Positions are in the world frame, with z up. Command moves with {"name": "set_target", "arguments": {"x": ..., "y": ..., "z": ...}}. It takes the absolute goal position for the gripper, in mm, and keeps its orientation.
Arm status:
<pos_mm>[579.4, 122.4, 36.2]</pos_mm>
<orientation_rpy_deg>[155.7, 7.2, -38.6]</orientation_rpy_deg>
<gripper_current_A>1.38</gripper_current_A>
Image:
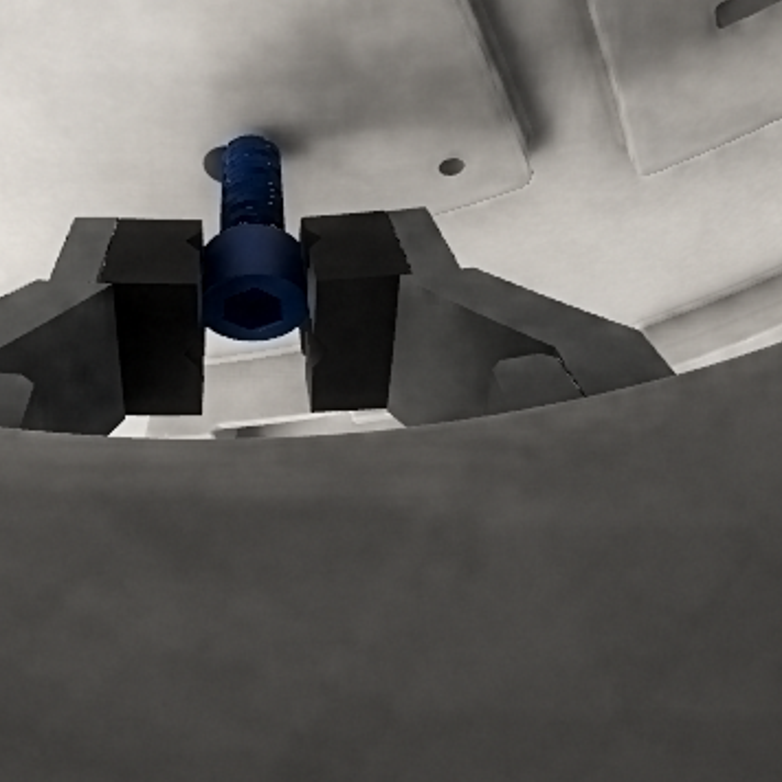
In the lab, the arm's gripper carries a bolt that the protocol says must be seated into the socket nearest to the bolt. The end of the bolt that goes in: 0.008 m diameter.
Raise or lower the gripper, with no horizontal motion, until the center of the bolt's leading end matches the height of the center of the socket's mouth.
{"name": "set_target", "arguments": {"x": 579.4, "y": 122.4, "z": 33.6}}
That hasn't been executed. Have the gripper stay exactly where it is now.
{"name": "set_target", "arguments": {"x": 579.4, "y": 122.4, "z": 36.2}}
